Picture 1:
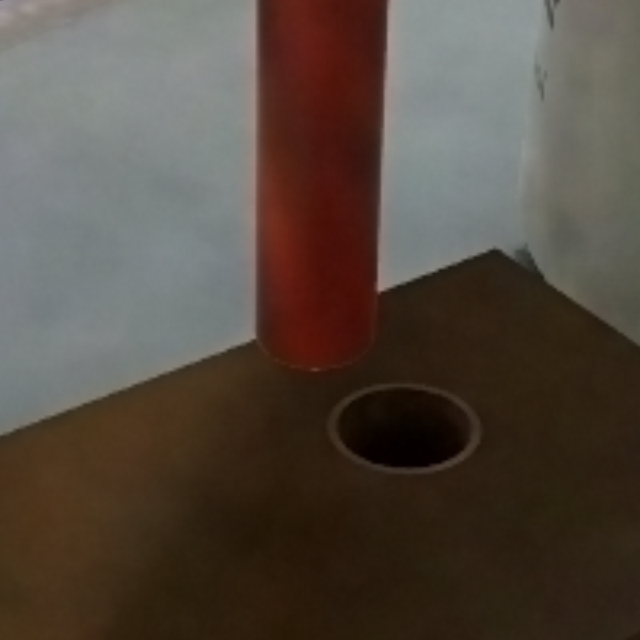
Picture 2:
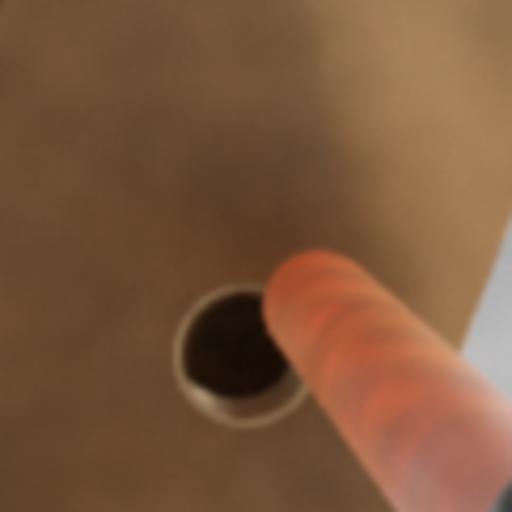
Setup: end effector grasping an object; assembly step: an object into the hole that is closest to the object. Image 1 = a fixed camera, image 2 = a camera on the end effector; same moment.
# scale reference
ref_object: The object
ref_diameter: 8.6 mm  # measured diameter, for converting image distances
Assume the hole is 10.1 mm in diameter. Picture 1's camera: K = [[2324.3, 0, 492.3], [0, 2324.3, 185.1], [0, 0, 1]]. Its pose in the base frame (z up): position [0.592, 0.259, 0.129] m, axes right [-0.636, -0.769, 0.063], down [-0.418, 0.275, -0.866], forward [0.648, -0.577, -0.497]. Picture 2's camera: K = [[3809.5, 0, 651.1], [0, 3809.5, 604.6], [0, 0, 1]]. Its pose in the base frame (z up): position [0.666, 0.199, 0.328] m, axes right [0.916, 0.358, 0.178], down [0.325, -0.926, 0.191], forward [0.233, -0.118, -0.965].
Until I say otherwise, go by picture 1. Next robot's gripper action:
Move the object 0.0068 m right and 0.0016 m away from the camera. Then slide it straight in.
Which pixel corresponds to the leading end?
(314,336)
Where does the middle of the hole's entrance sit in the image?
(404,427)
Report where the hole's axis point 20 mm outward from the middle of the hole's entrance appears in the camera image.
(417,193)
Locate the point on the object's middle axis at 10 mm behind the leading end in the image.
(317,218)
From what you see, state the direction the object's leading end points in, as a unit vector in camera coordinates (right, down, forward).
[-0.06, 0.85, 0.52]
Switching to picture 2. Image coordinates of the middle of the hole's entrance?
(246,355)
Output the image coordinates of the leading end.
(319,306)
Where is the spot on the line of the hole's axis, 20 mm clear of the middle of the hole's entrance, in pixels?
(266,390)
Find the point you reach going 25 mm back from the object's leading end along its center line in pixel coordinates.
(348,338)
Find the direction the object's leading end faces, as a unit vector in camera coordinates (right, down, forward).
[-0.17, -0.17, 0.97]
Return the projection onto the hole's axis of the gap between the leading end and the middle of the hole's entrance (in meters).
0.0088
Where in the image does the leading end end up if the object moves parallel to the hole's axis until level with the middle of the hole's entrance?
(308,293)
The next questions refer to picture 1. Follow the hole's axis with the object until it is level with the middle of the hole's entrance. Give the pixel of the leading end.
(311,436)
